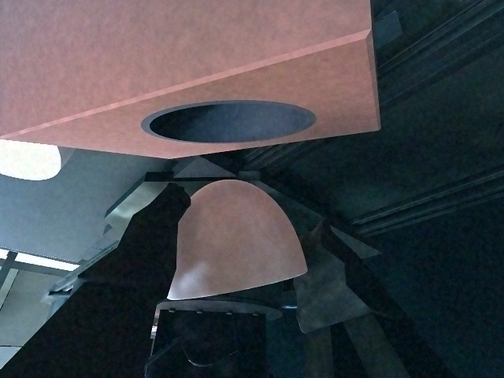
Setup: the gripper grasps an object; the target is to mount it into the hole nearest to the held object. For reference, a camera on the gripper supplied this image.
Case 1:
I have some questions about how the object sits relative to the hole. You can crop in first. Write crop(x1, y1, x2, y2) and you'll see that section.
crop(90, 70, 380, 360)
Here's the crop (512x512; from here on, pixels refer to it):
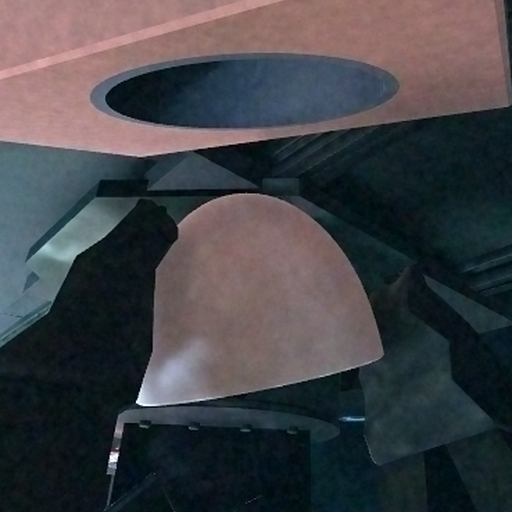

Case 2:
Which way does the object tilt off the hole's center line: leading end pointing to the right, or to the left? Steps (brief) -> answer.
Leading end at (233, 198)
20 mm back along its center line: (253, 318)
If it were straight, that would be at (240, 317)
The difference has a component of 12.9 px to the right
At about 6.16 px/mm, that's 12.9 / 6.16 = 2.1 mm
Its tail end leans asin(2.1 / 20) = 6° that way, so its leading end points to the left
Final answer: left

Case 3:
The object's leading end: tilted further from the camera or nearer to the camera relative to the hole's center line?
further

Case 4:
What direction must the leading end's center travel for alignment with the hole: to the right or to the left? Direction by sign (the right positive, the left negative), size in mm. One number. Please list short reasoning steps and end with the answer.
Leading end at (233, 198), hole at (248, 103)
Gap along the axis ≈ 13.3 mm
Pushed straight in, it lands at (229, 119)
Its miss has a component of 19.6 px to the left
Scale that way ≈ 6.38 px/mm
Offset = 19.6 / 6.38 = 3.1 mm
Final answer: 3.1

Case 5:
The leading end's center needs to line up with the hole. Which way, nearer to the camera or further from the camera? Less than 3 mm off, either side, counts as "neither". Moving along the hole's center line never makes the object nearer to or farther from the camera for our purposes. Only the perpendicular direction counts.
nearer

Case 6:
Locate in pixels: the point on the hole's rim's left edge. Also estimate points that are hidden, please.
(110, 108)

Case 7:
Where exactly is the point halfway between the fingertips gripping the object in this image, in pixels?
(281, 243)

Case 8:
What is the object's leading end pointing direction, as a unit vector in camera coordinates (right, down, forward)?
[-0.18, -0.95, 0.24]

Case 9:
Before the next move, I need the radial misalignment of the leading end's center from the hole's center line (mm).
11.5
